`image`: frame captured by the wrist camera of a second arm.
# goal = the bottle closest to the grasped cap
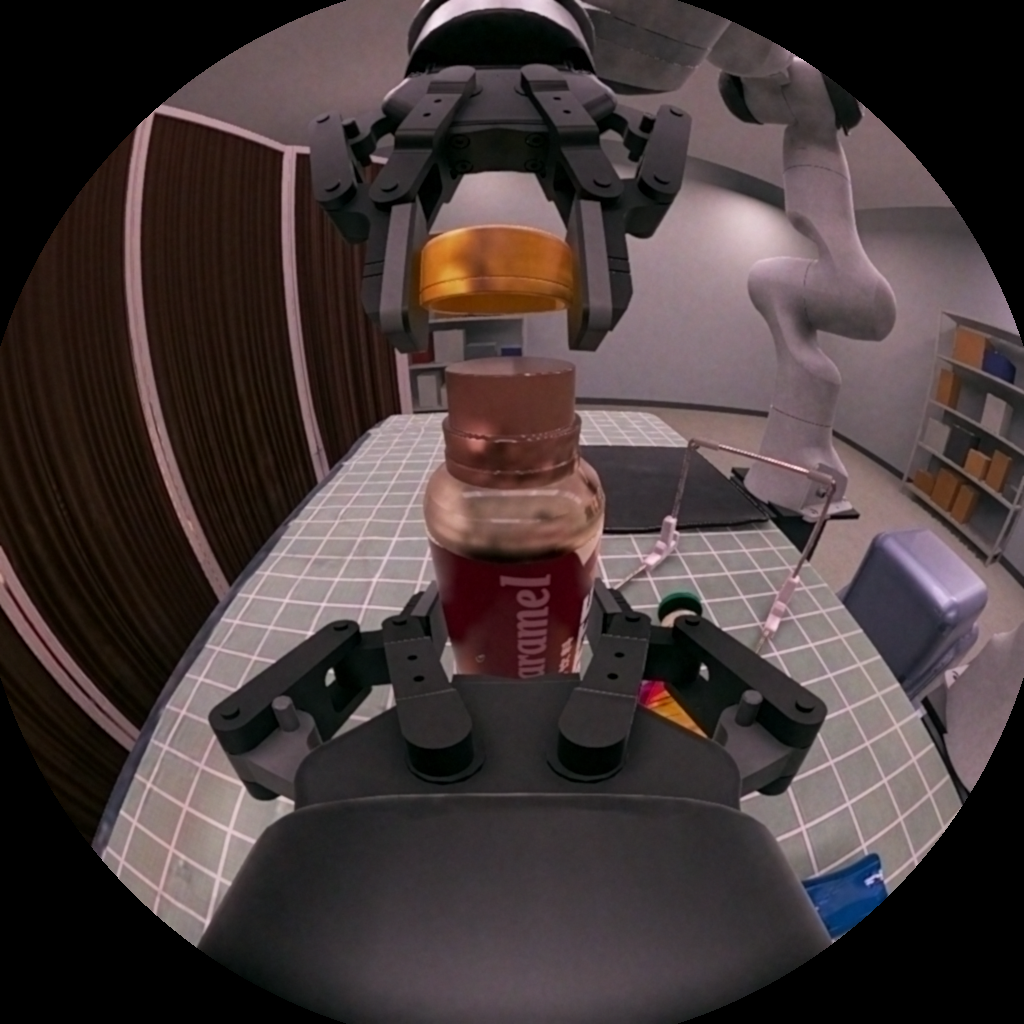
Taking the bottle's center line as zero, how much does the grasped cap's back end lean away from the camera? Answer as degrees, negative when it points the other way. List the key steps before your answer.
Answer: If it were straight, the grasped cap would be seen about 91° from end-on
It's seen about 99° from end-on
Its back end leans 99 - 91 = 8° farther from the camera, so its bottom points closer to the camera
=> 8

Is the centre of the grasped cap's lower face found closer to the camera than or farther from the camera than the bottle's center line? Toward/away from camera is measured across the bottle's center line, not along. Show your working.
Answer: Bottom at (496, 305), bottle at (510, 363)
Gap along the axis ≈ 15.7 mm
Pushed straight on, it lands at (498, 362)
Its miss has a component of 1.5 px farther from the camera
Scale that way ≈ 0.48 px/mm
Offset = 1.5 / 0.48 = 3.1 mm
=> Farther

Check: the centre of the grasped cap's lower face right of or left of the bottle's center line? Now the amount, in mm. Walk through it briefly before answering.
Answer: Bottom at (496, 305), bottle at (510, 363)
Gap along the axis ≈ 15.7 mm
Pushed straight on, it lands at (498, 362)
Its miss has a component of 12.1 px left
Scale that way ≈ 3.75 px/mm
Offset = 12.1 / 3.75 = 3.2 mm
=> 3.2 mm left

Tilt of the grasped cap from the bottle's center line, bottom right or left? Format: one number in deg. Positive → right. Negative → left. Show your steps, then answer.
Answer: Bottom at (496, 305)
10 mm back along its center line: (496, 270)
If it were straight, that would be at (495, 269)
The difference has a component of 0.7 px right
At about 3.85 px/mm, that's 0.7 / 3.85 = 0.2 mm
Its back end leans asin(0.2 / 10) = 1° that way, so its bottom points left
=> -1
